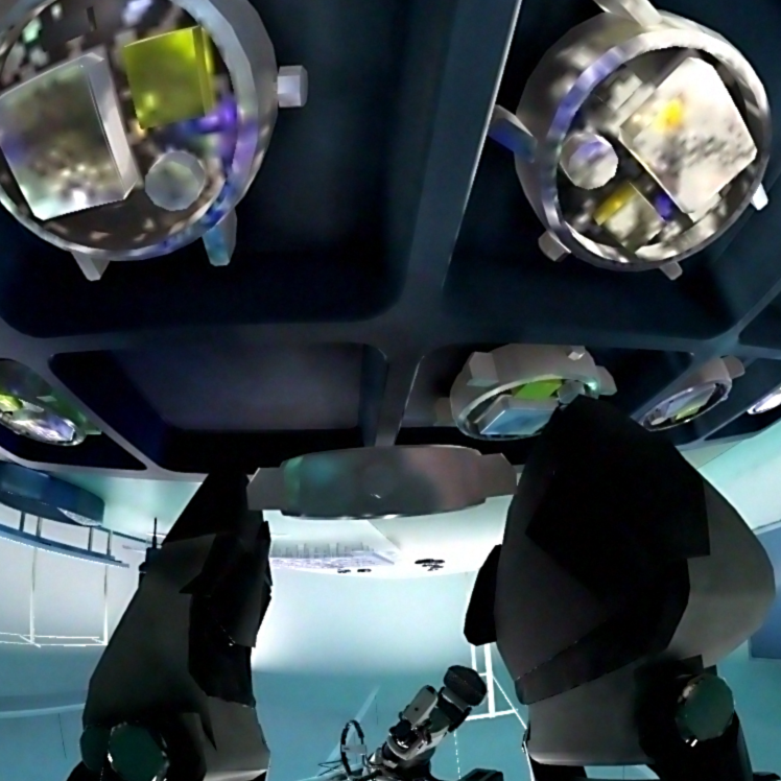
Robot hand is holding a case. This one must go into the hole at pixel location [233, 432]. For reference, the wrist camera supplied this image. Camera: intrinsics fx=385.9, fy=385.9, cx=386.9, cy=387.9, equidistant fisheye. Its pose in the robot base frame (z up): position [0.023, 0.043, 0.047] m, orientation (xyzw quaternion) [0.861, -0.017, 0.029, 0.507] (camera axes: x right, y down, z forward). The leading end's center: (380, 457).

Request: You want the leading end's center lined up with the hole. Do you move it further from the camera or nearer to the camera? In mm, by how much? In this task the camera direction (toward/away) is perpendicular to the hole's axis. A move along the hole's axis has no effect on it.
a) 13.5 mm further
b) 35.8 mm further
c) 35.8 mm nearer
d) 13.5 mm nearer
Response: a
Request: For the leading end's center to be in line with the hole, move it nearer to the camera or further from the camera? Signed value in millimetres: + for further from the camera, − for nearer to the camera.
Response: 13.5
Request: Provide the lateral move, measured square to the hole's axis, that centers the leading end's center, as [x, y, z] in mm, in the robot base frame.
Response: [-31.3, -6.9, 0.0]
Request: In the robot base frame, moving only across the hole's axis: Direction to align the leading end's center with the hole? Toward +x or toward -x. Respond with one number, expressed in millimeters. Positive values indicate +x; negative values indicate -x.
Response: -31.3
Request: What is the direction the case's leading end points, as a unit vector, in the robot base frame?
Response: [0.00, 0.23, -0.97]
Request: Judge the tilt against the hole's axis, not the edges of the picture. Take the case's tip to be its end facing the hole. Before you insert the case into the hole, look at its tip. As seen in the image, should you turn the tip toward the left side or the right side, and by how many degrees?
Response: The right side, 3 degrees
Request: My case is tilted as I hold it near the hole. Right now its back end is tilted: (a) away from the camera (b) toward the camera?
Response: a
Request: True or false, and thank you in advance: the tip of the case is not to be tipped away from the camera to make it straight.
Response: False
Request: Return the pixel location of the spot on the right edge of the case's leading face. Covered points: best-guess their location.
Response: (471, 452)
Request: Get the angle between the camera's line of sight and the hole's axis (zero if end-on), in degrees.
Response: 68°
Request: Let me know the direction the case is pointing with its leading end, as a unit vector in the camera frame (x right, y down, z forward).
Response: [-0.06, -0.96, 0.27]
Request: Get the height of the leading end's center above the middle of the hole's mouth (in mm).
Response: 9.4 mm
